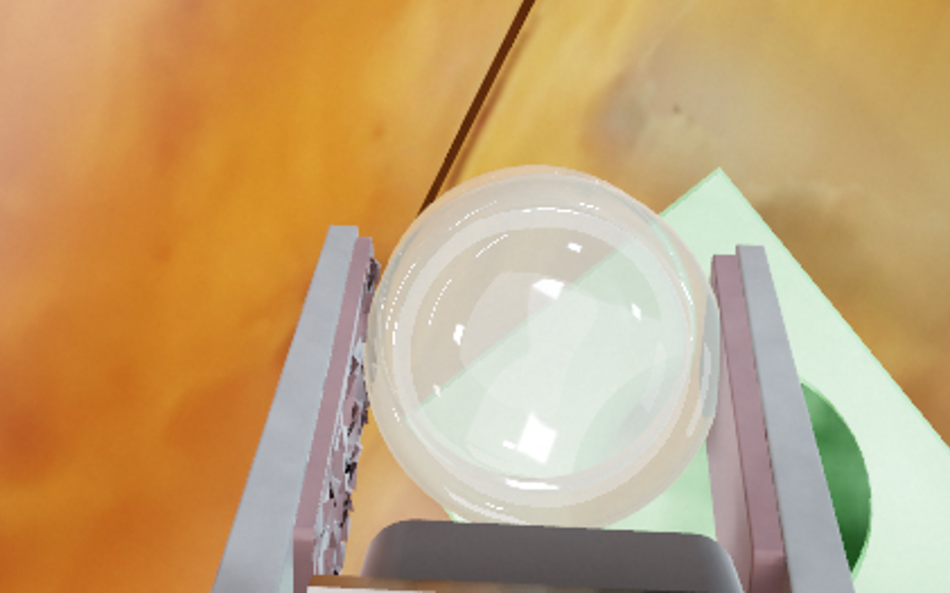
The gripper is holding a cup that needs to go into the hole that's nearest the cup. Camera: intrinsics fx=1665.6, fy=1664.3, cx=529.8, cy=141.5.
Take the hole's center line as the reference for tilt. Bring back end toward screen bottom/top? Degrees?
Toward screen top, 8°
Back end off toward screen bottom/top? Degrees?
Toward screen bottom, 8°
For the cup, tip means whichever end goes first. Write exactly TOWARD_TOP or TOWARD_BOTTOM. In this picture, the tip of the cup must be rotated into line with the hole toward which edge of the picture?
TOWARD_BOTTOM
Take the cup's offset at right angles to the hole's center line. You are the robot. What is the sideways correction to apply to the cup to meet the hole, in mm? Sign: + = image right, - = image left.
+24.6 mm
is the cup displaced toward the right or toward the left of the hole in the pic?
toward the left
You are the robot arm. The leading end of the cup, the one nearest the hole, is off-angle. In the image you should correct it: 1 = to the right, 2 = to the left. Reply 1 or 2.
1
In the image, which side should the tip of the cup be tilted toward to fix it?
Right
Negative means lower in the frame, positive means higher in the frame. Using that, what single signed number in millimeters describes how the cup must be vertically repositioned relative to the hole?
-27.3 mm
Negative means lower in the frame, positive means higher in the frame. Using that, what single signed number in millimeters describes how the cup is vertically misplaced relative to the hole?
+27.3 mm
